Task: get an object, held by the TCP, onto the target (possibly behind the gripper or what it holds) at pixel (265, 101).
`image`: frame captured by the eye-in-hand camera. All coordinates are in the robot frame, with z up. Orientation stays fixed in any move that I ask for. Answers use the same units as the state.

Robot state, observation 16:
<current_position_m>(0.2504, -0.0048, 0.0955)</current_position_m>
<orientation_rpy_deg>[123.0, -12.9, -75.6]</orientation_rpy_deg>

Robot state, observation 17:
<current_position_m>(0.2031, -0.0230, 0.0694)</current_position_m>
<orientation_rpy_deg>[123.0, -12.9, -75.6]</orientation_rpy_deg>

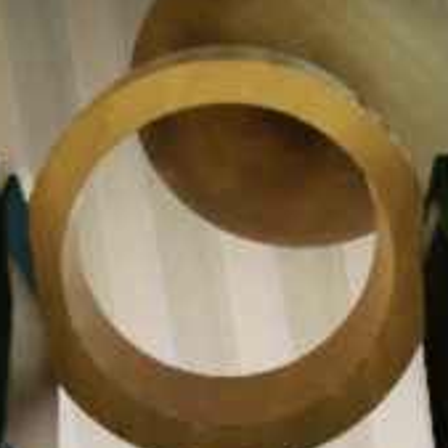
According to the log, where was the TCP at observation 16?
(0.2504, -0.0048, 0.0955)
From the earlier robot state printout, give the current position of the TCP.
(0.2031, -0.0230, 0.0694)
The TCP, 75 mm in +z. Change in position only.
(0.0000, 0.0000, 0.0750)
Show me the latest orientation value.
[123.0, -12.9, -75.6]
